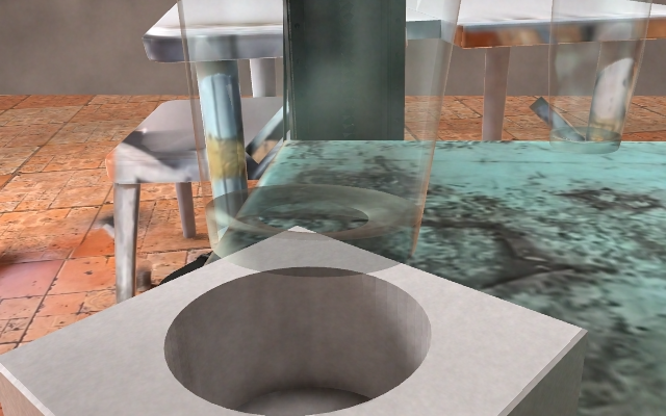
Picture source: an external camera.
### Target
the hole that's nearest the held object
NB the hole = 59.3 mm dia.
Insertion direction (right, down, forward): [0.03, 0.93, 0.37]
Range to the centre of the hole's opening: 14.7 cm
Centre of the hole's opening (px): [298, 327]
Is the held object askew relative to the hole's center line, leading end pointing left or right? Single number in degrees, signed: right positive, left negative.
-4
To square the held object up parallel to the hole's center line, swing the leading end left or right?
Right
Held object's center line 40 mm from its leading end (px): [318, 55]
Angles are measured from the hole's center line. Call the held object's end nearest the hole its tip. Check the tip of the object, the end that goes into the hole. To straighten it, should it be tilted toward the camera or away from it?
Away from it
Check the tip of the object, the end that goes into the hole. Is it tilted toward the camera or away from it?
Toward the camera
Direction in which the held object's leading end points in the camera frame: [-0.04, 0.96, 0.26]
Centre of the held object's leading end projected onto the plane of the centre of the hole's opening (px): [316, 315]
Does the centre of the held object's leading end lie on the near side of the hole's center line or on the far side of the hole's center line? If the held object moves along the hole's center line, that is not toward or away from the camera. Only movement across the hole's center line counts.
Far side
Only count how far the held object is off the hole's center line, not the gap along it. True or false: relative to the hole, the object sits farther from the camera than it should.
True
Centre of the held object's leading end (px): [313, 241]
